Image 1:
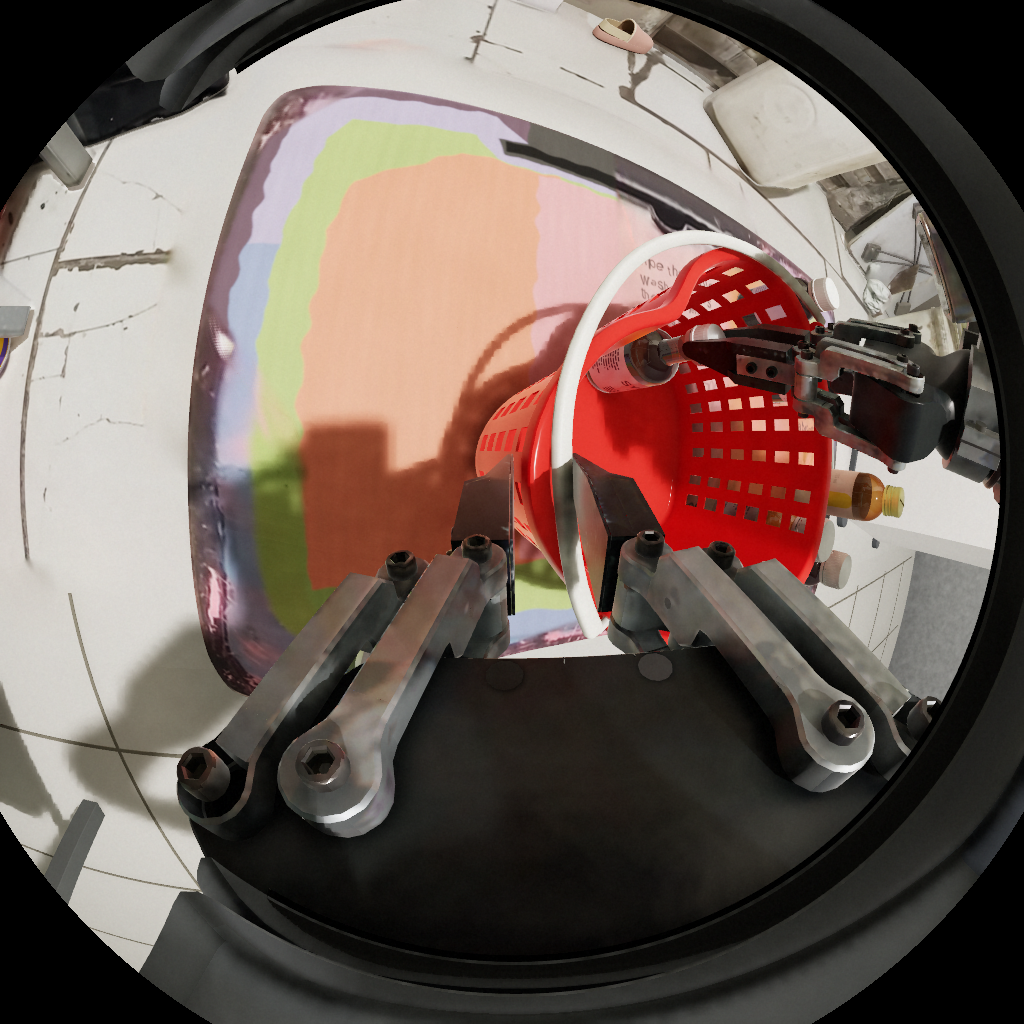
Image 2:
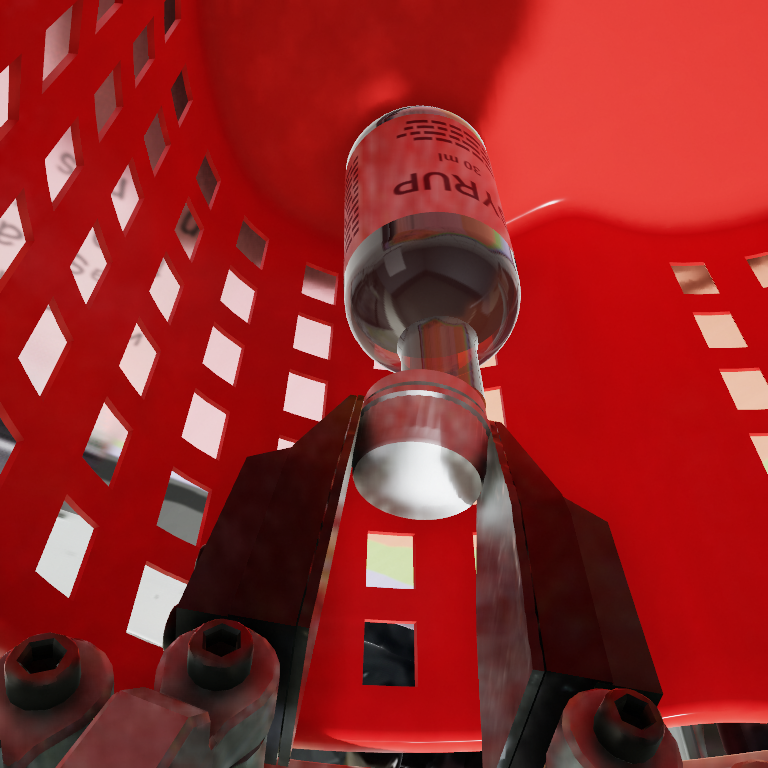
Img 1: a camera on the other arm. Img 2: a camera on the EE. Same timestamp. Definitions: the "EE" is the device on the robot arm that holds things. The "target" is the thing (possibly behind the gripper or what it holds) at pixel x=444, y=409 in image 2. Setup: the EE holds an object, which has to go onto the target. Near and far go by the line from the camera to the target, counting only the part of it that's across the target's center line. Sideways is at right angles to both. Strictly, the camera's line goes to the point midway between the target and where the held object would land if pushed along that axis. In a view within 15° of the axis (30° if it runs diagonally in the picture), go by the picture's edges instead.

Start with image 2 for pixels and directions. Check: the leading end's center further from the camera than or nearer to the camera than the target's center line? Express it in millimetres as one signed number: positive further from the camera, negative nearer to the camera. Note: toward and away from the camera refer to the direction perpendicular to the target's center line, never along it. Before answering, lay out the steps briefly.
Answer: Image 2: leading end at (424, 412), target at (444, 409)
Image 1: leading end at (695, 347), target at (687, 347)
Let g be the gap along the axis, d the offset away from image 2's camera, and s the offset to the right in image 2
s ≈ -3.6 mm
In image 2 it looks 0.0 mm out along the axis: 0.76 g + 0.65 d + 0.01 s = 0.0
In image 1 it looks 1.0 mm across the axis (down is positive): -0.92 d + 0.39 s = 1.0
Solving: g = 2.3 mm, d = -2.6 mm
Answer: -2.6
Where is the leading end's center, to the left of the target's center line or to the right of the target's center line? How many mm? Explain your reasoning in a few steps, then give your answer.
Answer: Leading end at (424, 412), target at (444, 409)
Gap along the axis ≈ 2.4 mm
Pushed straight on, it lands at (423, 401)
Its miss has a component of 20.9 px to the left
Scale that way ≈ 5.74 px/mm
Offset = 20.9 / 5.74 = 3.6 mm
Answer: left, 3.6 mm
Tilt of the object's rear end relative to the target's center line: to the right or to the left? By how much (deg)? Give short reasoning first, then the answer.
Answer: Leading end at (424, 412)
10 mm back along its center line: (419, 457)
If it were straight, that would be at (428, 458)
The difference has a component of 8.6 px to the left
At about 6.2 px/mm, that's 8.6 / 6.2 = 1.4 mm
Its rear end leans asin(1.4 / 10) = 8° that way, so its leading end points to the right
Answer: left, 8°
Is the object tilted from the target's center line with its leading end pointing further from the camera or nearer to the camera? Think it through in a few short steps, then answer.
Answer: Leading end at (424, 412)
10 mm back along its center line: (419, 457)
If it were straight, that would be at (428, 458)
The difference has a component of 1.5 px nearer to the camera
At about 3.75 px/mm, that's 1.5 / 3.75 = 0.4 mm
Its rear end leans asin(0.4 / 10) = 2° that way, so its leading end points further from the camera
Answer: further
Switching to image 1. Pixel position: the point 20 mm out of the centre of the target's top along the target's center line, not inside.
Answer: (714, 341)
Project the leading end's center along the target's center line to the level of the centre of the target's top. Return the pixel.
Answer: (692, 348)
